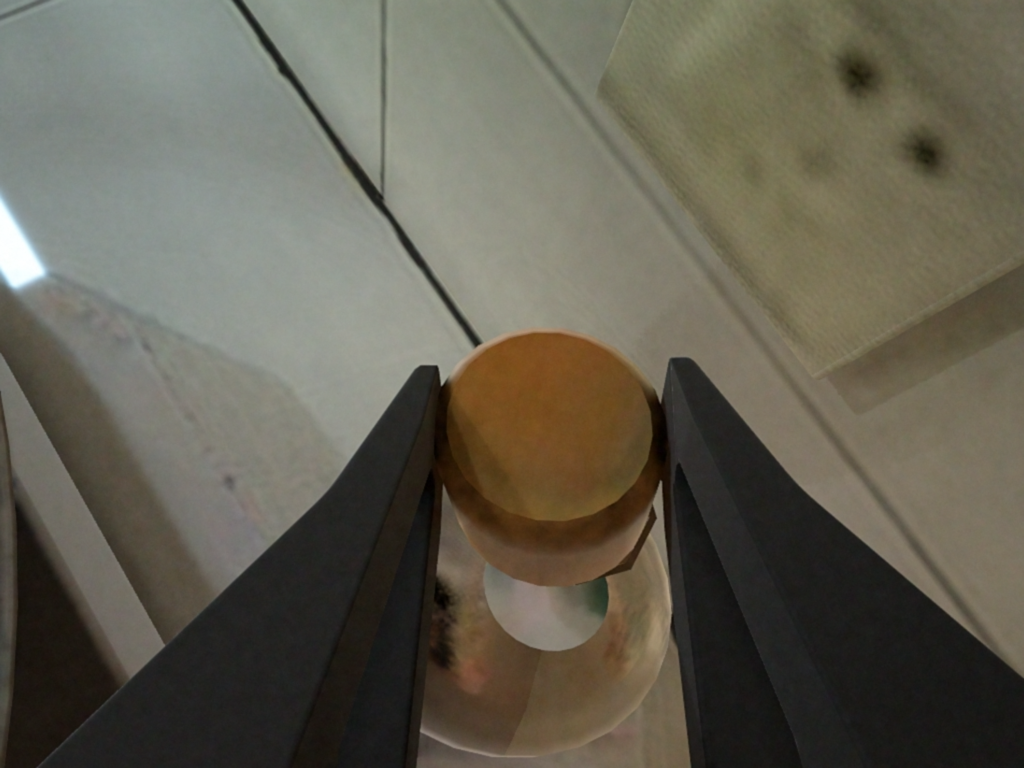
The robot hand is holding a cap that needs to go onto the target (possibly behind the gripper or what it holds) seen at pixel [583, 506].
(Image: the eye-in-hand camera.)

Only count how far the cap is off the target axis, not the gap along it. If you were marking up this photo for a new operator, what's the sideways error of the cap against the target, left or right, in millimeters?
Left, 8.7 mm
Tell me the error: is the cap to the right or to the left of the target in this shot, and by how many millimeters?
To the left, 8.7 millimeters
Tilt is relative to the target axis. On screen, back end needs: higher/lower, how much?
Lower, 11°
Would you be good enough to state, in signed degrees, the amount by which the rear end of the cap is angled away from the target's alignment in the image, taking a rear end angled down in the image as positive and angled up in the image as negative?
-11°
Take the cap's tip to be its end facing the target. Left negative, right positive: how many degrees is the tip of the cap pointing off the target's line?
9°
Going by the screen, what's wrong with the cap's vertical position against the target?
It's high
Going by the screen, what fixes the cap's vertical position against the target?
Bring it lower
